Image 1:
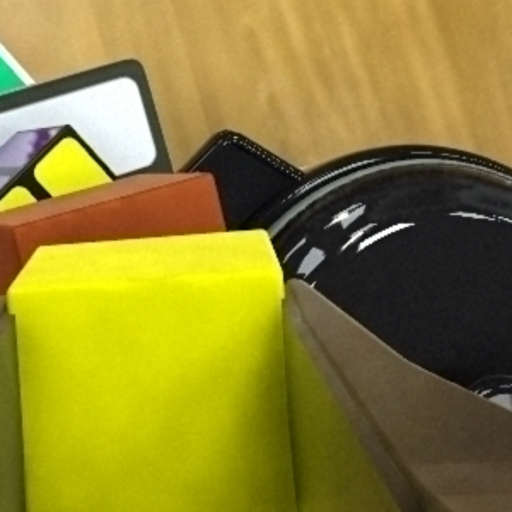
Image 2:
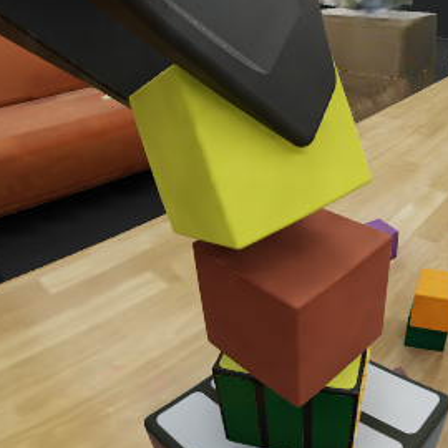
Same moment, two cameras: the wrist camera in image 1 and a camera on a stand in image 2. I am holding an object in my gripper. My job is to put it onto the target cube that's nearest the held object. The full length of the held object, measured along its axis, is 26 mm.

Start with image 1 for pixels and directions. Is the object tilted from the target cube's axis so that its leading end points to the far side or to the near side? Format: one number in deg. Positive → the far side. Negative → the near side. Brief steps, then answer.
Leading end at (160,351)
20 mm back along its center line: (156,399)
If it were straight, that would be at (232,376)
The difference has a component of 60.9 px to the near side
At about 9.55 px/mm, that's 60.9 / 9.55 = 6.4 mm
Its tail end leans asin(6.4 / 20) = 19° that way, so its leading end points to the far side
Final answer: 19

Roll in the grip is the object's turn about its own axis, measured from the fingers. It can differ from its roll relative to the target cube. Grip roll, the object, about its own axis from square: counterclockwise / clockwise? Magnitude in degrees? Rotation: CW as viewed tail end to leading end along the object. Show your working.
Across its leading end, its midline runs from (46,359) to (275,342)
Square in the fingers, that would run from (45,356) to (276,345)
So it's rolled about 1° counterclockwise
Final answer: 1° counterclockwise

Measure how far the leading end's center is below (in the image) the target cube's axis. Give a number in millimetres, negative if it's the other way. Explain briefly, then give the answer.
Leading end at (160,351), target cube at (141,305)
Gap along the axis ≈ 7.2 mm
Pushed straight on, it lands at (138,343)
Its miss has a component of 37.4 px toward the bottom of the picture
Scale that way ≈ 8.71 px/mm
Offset = 37.4 / 8.71 = 4.3 mm
Final answer: 4.3

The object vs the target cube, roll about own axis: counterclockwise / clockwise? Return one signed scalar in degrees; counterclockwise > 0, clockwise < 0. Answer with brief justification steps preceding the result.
Across its leading end, its midline runs from (46,359) to (275,342)
Matched to the target cube, that would run from (48,376) to (273,325)
So it's rolled about 9° clockwise
Final answer: -9

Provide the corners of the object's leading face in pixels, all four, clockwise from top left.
(36,245), (266,228), (284,456), (55,472)

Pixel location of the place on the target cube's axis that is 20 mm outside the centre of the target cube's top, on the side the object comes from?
(207,322)

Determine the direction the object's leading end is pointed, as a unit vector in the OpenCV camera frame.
[0.05, -0.05, 1.00]

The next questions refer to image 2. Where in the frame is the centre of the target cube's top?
(292,240)

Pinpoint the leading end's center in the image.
(267,211)

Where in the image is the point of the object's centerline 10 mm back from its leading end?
(248,154)

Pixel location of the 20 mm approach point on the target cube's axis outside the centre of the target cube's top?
(289,134)

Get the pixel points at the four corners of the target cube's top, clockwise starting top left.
(189,241), (289,192), (395,233), (296,308)

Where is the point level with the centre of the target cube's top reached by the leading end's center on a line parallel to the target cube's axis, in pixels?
(269,247)
